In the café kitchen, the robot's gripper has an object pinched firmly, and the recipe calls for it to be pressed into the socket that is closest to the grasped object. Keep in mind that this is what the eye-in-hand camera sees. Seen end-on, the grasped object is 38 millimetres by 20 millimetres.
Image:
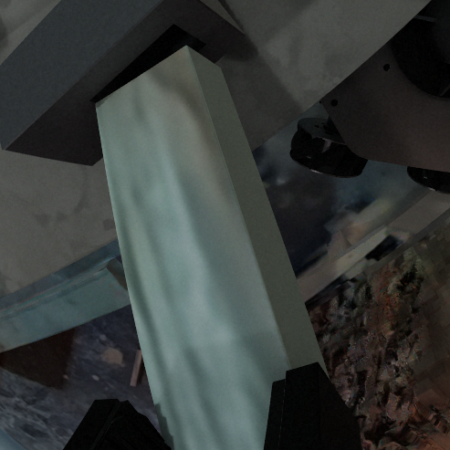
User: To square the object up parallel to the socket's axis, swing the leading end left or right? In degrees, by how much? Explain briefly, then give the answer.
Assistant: Leading end at (157, 86)
50 mm back along its center line: (196, 234)
If it were straight, that would be at (234, 219)
The difference has a component of 40.1 px left
At about 3.71 px/mm, that's 40.1 / 3.71 = 10.8 mm
Its rear end leans asin(10.8 / 50) = 12° that way, so its leading end points right
Answer: left, 12 degrees
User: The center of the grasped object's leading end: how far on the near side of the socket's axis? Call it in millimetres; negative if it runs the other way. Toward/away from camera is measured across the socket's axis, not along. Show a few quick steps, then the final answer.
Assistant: Leading end at (157, 86), socket at (148, 72)
Gap along the axis ≈ 6.4 mm
Pushed straight in, it lands at (149, 72)
Its miss has a component of 0.1 px to the near side
Scale that way ≈ 1.65 px/mm
Offset = 0.1 / 1.65 = 0.1 mm
Answer: 0.1
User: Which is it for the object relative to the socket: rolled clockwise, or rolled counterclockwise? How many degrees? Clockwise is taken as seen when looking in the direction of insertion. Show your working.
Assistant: Across its leading end, its midline runs from (115, 112) to (204, 56)
Matched to the socket, that would run from (115, 112) to (204, 56)
So it's rolled about 0°
Answer: 0 degrees
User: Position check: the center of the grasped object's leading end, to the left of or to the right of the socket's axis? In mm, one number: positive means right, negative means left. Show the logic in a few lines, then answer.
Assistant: Leading end at (157, 86), socket at (148, 72)
Gap along the axis ≈ 6.4 mm
Pushed straight in, it lands at (149, 72)
Its miss has a component of 1.1 px right
Scale that way ≈ 3.0 px/mm
Offset = 1.1 / 3.0 = 0.4 mm
Answer: 0.4
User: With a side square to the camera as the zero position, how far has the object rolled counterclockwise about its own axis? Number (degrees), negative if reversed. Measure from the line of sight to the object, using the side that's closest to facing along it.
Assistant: 31
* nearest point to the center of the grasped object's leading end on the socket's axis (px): (156, 86)
